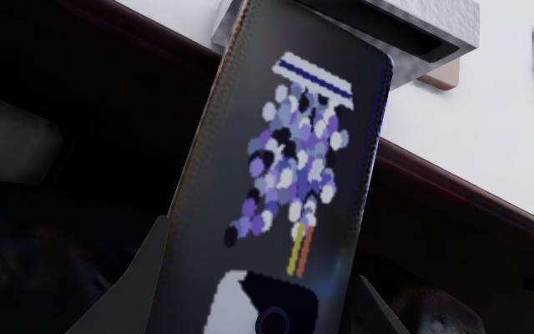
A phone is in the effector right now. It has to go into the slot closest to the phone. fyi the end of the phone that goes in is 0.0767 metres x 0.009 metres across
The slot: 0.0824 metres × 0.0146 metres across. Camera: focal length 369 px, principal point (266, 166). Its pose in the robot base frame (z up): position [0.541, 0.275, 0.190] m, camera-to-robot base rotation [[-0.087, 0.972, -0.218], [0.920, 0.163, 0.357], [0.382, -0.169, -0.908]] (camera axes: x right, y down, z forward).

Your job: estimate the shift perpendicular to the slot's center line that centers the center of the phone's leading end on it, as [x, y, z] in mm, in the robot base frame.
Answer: [1.2, 15.9, 6.8]
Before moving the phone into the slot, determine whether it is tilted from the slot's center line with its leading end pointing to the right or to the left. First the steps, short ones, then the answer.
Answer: Leading end at (325, 24)
50 mm back along its center line: (297, 124)
If it were straight, that would be at (311, 127)
The difference has a component of 13.4 px to the left
At about 2.39 px/mm, that's 13.4 / 2.39 = 5.6 mm
Its back end leans asin(5.6 / 50) = 6° that way, so its leading end points to the right
So: right
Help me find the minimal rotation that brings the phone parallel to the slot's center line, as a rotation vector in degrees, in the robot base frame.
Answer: [0, -2, 6]
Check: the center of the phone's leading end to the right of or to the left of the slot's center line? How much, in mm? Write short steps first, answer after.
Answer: Leading end at (325, 24), slot at (365, 17)
Gap along the axis ≈ 6.3 mm
Pushed straight in, it lands at (327, 12)
Its miss has a component of 38.4 px to the left
Scale that way ≈ 2.23 px/mm
Offset = 38.4 / 2.23 = 17.2 mm
So: 17.2 mm left
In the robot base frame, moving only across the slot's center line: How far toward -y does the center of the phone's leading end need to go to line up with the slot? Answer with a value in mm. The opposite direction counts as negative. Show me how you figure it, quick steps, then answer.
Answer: Move to the right ≈ 17.2 mm, along [0.07, 0.86, 0.50]
Move away from the viewer ≈ 2.0 mm, along [0.04, 0.50, -0.87]
y: 17.2 × 0.86 + 2.0 × 0.5 = 15.8 mm
So: -15.8
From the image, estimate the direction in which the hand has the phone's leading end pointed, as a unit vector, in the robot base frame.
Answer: [-0.98, 0.18, 0.04]
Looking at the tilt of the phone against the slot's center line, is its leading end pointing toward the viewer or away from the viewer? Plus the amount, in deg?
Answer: 1 degree away
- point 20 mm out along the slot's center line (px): (360, 56)
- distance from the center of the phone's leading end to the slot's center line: 17.3 mm
